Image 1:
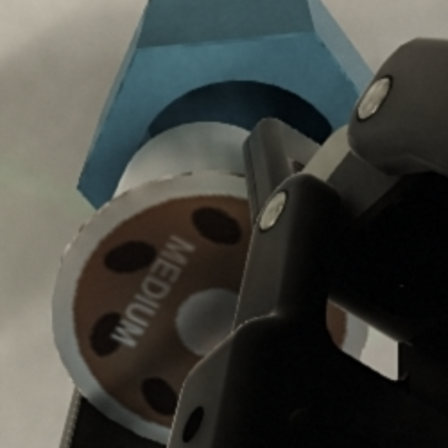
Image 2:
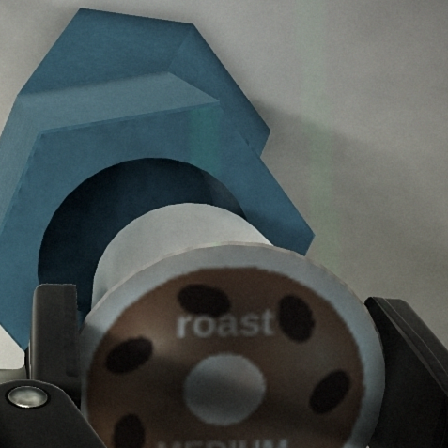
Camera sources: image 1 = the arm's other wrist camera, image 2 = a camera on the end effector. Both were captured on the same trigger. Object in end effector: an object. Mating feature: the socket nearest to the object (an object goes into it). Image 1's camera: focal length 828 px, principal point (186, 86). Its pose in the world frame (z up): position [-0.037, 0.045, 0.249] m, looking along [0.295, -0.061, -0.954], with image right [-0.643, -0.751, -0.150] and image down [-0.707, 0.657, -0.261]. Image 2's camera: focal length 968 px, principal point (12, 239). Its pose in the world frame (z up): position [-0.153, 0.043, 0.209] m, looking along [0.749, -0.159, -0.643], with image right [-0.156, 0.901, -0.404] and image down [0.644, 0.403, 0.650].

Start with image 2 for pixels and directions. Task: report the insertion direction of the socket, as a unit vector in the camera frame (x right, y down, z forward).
[-0.10, -0.31, 0.95]
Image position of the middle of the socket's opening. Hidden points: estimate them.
(146, 265)
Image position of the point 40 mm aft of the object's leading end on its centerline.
(219, 382)
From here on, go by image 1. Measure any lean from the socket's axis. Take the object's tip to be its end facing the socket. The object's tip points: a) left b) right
a
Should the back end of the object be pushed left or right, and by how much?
Left, 2.3°
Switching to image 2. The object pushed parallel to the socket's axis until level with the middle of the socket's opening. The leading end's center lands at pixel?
(179, 281)
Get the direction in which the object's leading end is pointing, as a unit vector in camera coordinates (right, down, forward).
[0.02, -0.34, 0.94]
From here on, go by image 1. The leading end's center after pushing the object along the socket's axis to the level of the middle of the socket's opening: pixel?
(207, 191)
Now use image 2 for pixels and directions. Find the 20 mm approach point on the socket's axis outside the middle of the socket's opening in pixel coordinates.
(171, 301)
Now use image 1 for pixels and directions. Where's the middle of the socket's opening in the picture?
(239, 176)
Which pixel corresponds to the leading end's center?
(206, 201)
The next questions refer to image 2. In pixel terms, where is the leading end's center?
(184, 288)
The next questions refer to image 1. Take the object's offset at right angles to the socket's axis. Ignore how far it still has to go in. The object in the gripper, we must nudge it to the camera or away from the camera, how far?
To the camera, 4.1 mm.
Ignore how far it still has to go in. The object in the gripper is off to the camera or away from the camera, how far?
Away from the camera, 4.1 mm.
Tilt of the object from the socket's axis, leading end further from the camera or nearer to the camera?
Further
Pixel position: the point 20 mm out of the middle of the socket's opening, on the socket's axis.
(240, 229)
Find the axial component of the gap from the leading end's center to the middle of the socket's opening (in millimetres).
3.8 mm
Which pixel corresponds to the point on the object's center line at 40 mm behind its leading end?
(209, 305)
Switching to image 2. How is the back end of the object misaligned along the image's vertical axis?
Tilted down
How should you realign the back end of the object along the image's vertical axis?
Tilt it up
